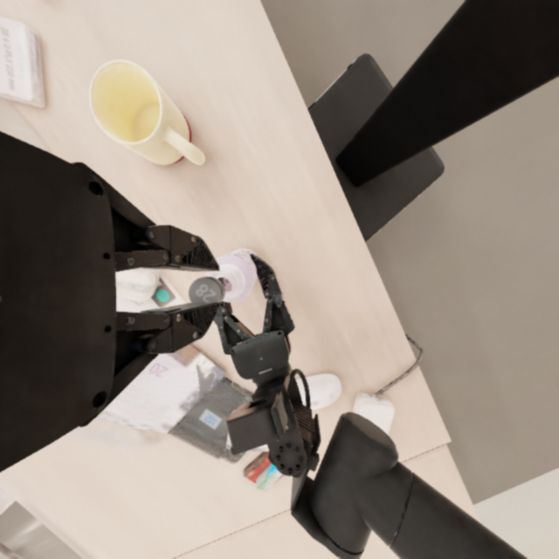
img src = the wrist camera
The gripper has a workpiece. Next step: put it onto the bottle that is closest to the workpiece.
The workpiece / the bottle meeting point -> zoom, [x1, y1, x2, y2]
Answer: [170, 240, 270, 340]
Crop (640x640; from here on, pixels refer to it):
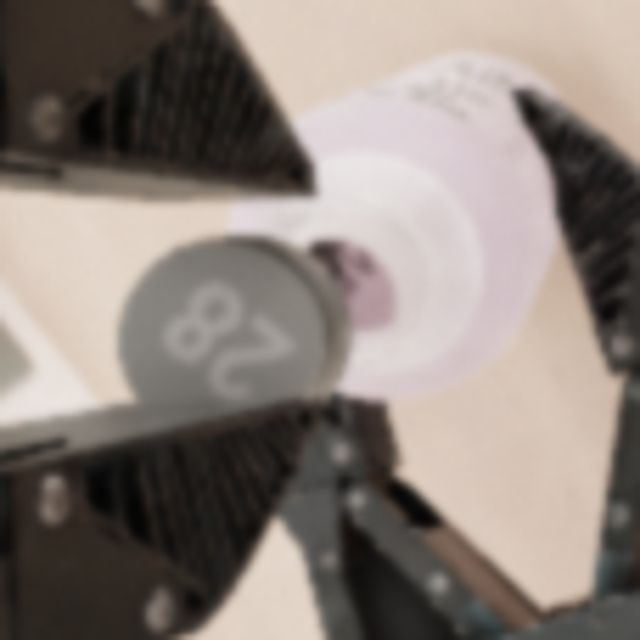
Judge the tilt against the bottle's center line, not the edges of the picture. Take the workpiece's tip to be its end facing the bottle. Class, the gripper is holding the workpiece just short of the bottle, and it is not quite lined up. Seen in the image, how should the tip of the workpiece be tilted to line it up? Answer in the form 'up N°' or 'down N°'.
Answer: up 14°
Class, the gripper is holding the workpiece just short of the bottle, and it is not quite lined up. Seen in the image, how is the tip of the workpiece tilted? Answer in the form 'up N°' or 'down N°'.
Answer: down 14°
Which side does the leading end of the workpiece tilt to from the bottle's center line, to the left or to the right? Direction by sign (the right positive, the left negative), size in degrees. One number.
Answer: -5
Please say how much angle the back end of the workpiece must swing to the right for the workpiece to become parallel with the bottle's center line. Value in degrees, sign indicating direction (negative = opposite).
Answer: -5
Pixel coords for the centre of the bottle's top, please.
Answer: (334, 301)
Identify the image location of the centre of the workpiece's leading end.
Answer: (251, 334)
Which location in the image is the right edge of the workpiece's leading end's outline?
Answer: (353, 333)
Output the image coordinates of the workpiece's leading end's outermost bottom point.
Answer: (253, 434)
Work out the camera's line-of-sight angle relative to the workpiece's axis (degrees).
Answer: 13
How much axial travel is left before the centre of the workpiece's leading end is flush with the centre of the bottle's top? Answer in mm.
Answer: Can't tell exactly from this far: roughly 3 to 27 mm. A closer look would settle it.
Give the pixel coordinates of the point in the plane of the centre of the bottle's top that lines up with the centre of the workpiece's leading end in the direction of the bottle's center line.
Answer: (295, 295)
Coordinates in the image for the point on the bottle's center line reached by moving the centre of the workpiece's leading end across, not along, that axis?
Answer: (295, 340)
